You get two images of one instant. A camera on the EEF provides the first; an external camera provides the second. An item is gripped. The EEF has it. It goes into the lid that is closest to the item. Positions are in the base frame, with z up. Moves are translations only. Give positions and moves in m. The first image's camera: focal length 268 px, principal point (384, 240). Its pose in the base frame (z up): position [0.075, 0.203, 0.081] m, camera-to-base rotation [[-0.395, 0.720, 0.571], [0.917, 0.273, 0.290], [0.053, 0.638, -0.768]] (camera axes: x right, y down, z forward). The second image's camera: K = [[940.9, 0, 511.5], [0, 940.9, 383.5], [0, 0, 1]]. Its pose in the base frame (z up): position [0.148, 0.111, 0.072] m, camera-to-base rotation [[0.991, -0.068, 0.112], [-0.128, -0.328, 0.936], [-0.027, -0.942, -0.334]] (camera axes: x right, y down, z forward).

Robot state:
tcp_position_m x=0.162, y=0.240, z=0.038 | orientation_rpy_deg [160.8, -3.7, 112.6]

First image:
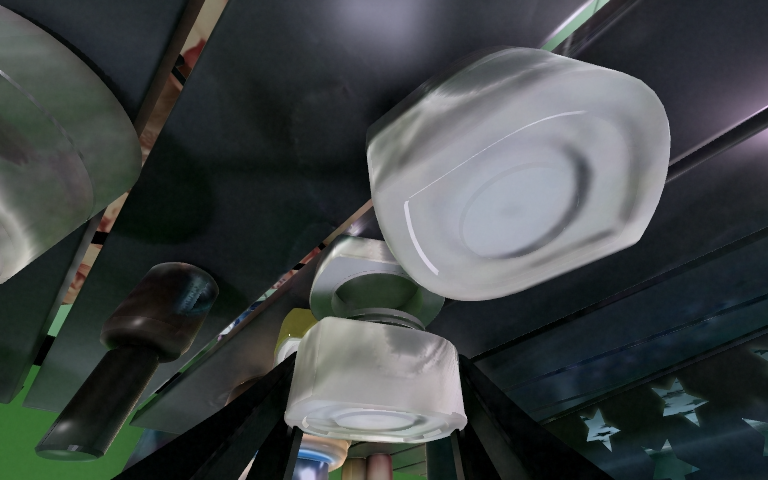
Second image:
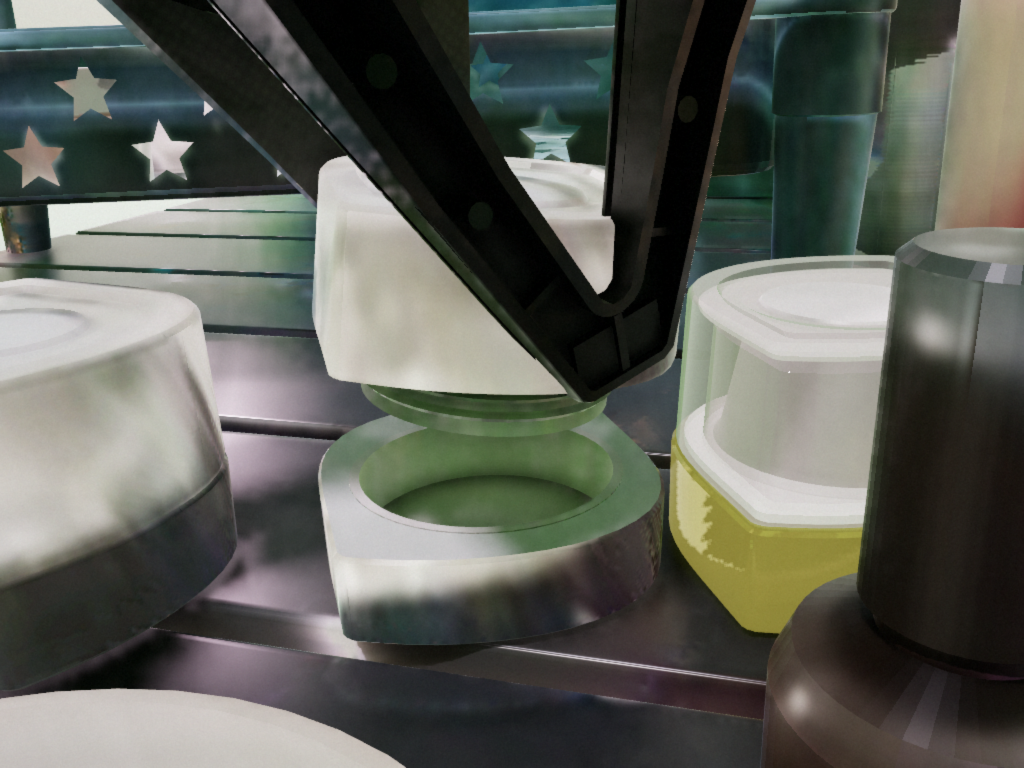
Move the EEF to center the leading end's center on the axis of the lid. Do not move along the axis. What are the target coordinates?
x=0.162, y=0.240, z=0.038

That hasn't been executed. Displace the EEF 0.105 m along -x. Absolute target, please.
x=0.057, y=0.240, z=0.038
